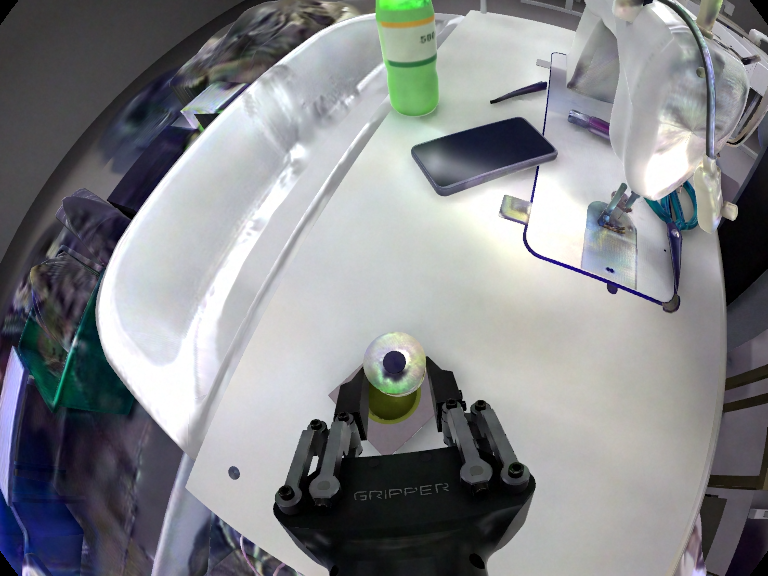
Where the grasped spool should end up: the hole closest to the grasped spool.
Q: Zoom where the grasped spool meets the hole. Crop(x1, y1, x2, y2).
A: crop(300, 300, 470, 470)
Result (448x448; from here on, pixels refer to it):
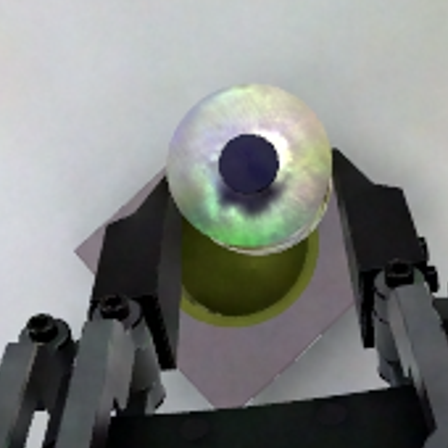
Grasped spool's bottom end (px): (258, 182)
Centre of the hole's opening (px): (233, 243)
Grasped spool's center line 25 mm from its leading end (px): (249, 165)
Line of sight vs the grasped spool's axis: 10°
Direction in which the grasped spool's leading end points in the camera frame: [0.12, 0.40, 0.91]
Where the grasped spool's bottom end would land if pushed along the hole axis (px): (267, 197)
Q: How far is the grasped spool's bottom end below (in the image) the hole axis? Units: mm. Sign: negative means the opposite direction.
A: -13.3
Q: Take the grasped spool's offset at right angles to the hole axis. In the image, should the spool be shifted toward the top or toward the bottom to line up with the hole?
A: Toward the bottom
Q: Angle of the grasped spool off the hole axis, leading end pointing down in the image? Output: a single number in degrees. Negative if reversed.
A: -1
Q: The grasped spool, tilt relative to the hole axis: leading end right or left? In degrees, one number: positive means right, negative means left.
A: -1
